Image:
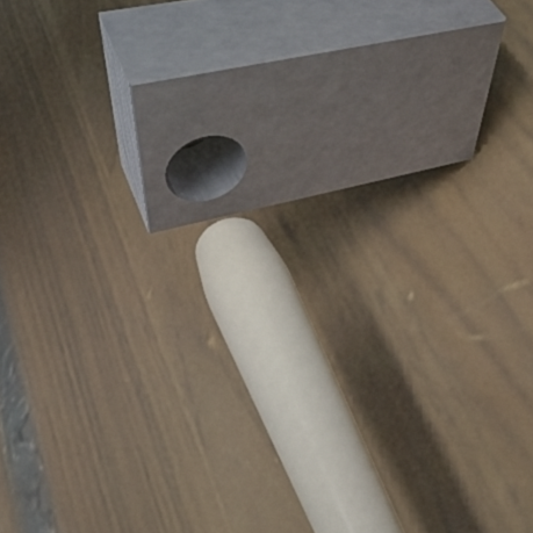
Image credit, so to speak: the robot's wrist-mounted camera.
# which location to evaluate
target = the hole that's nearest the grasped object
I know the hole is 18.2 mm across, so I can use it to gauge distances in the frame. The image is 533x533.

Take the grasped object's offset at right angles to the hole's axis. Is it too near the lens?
No
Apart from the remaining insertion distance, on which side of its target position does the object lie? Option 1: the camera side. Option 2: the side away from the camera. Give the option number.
2
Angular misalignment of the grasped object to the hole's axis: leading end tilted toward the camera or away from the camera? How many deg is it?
1° away
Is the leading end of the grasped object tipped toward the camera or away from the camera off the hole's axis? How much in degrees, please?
1° away
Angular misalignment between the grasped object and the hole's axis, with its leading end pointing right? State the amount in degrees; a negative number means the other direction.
1
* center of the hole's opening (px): (207, 169)
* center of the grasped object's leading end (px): (226, 236)
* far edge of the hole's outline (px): (219, 196)
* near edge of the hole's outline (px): (193, 140)
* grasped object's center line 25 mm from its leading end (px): (265, 325)
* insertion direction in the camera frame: [-0.42, -0.72, 0.55]
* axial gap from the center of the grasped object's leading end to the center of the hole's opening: 17.6 mm
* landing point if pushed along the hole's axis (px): (200, 181)
